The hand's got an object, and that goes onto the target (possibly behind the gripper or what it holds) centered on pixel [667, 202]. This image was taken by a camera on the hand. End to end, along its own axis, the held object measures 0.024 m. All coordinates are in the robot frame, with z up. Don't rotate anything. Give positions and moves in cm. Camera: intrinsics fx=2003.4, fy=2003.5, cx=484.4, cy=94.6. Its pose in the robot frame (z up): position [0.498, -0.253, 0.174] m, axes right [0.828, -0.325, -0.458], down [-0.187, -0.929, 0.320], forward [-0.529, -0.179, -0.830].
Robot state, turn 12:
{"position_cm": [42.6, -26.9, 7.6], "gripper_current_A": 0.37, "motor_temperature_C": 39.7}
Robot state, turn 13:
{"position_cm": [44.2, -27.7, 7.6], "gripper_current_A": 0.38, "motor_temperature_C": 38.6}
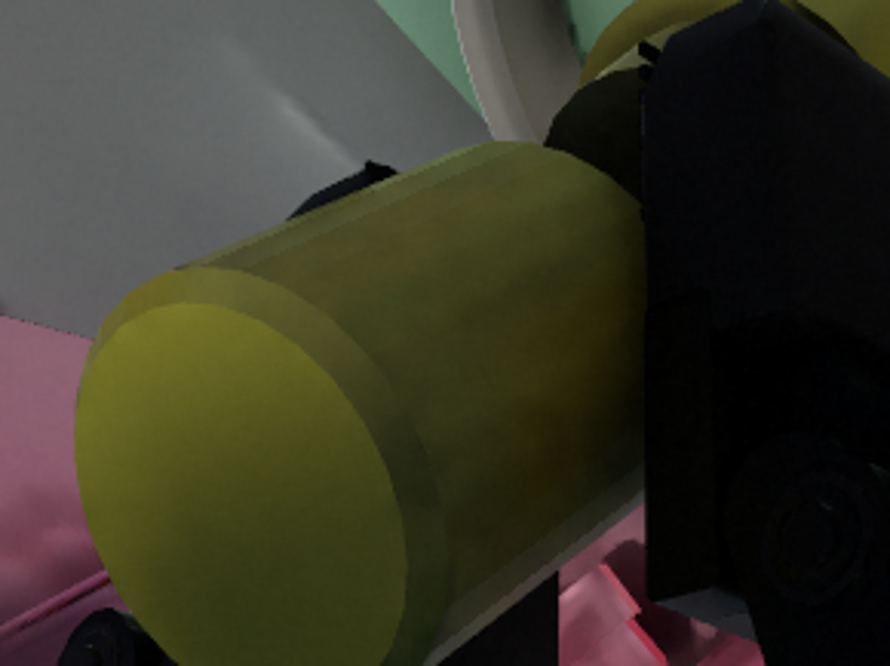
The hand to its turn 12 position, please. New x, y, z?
[42.6, -26.9, 7.6]
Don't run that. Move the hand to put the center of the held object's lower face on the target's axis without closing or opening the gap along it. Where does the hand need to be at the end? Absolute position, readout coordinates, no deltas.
[44.5, -27.5, 7.6]
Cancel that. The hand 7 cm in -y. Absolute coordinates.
[44.2, -34.7, 7.6]
